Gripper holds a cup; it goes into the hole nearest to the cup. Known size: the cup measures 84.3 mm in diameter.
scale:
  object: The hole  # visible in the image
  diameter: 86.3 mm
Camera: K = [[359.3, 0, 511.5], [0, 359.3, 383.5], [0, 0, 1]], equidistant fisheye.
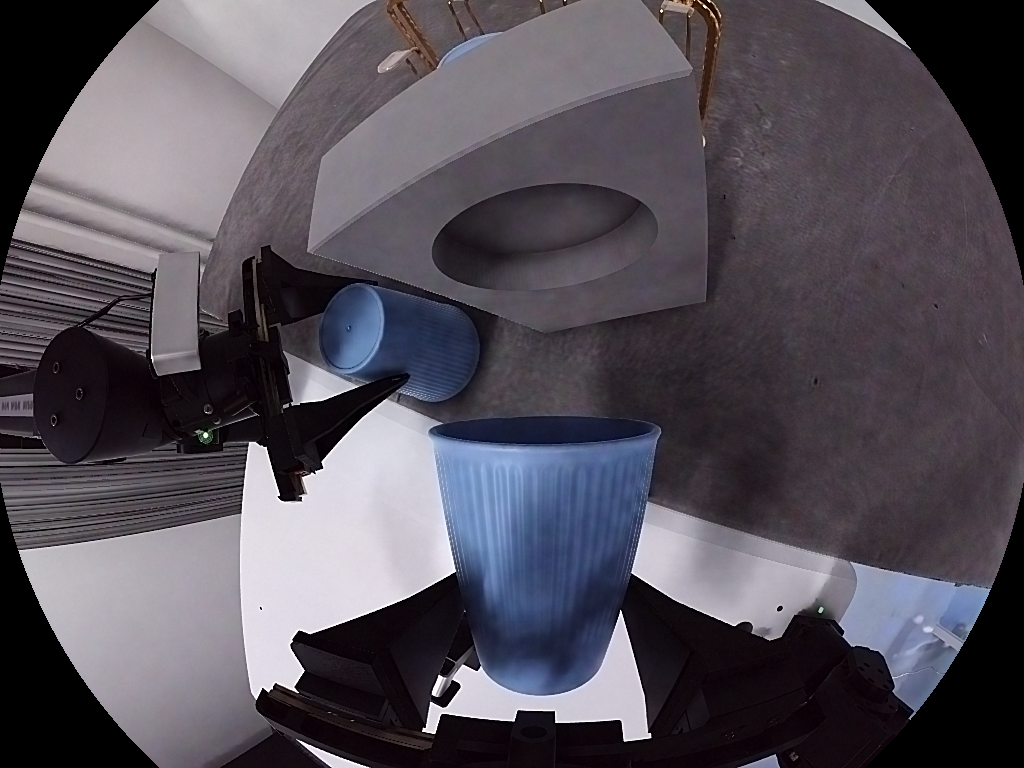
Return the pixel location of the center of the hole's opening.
(546, 250)
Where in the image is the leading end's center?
(544, 425)
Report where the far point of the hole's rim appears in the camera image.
(549, 288)
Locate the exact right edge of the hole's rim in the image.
(654, 241)
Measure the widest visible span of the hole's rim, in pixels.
227
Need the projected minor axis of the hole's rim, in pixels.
103
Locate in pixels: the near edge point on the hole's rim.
(541, 184)
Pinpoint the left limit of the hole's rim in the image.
(437, 268)
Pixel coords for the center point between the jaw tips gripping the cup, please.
(544, 575)
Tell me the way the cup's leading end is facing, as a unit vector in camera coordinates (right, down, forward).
[-0.02, -1.00, 0.00]
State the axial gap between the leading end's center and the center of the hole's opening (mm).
65
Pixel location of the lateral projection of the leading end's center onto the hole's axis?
(569, 423)
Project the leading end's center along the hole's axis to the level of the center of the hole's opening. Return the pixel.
(524, 260)
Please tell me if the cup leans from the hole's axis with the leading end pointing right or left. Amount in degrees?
6° right
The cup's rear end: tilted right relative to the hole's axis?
No
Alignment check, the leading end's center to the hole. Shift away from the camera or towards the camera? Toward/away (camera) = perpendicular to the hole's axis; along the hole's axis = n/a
Towards
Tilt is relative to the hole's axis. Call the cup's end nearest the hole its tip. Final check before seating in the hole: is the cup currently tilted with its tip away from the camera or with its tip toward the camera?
It is tilted with its tip 5° toward the camera.
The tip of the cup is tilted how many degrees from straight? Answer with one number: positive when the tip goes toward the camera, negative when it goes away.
+5°
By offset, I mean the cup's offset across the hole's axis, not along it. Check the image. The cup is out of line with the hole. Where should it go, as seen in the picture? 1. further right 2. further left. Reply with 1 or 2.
1
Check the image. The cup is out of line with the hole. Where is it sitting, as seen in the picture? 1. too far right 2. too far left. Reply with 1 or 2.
2
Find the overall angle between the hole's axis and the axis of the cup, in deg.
8
